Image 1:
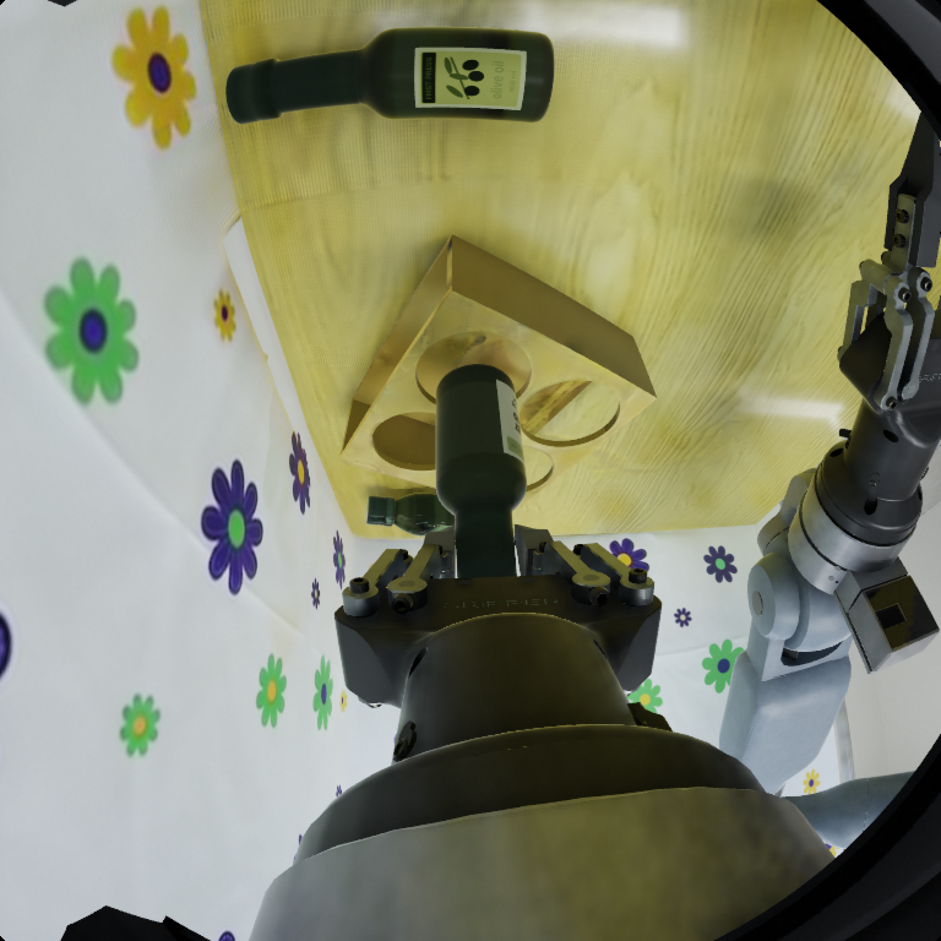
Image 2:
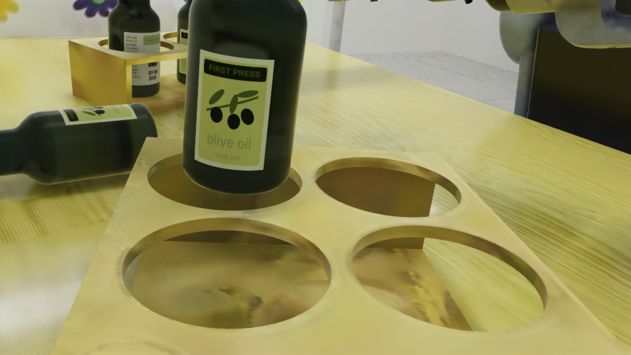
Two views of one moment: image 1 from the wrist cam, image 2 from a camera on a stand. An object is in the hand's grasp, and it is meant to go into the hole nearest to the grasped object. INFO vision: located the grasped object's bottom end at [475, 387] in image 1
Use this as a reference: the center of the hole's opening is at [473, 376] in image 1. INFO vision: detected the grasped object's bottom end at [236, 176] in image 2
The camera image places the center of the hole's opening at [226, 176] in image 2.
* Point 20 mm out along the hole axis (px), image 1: [474, 401]
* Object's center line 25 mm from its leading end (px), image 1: [477, 420]
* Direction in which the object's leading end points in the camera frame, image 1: [-0.04, -0.85, 0.53]
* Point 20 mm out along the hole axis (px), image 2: [228, 134]
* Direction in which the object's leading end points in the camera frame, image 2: [-0.13, 0.91, 0.39]
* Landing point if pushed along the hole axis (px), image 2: [235, 181]
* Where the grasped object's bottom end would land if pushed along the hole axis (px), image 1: [474, 384]

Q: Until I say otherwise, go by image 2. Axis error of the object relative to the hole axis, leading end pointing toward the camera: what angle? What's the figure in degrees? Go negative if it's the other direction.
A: -1

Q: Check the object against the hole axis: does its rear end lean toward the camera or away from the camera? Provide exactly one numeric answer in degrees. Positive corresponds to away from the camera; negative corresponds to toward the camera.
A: -1

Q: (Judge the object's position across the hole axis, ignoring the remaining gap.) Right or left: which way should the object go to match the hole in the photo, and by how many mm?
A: Left, 4.2 mm

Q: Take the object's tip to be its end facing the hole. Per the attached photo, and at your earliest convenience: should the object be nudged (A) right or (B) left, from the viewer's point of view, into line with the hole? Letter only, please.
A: B

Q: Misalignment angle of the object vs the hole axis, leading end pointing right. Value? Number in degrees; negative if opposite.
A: -1

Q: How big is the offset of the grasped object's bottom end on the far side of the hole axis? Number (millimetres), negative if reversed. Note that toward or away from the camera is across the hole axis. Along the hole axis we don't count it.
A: -5.3
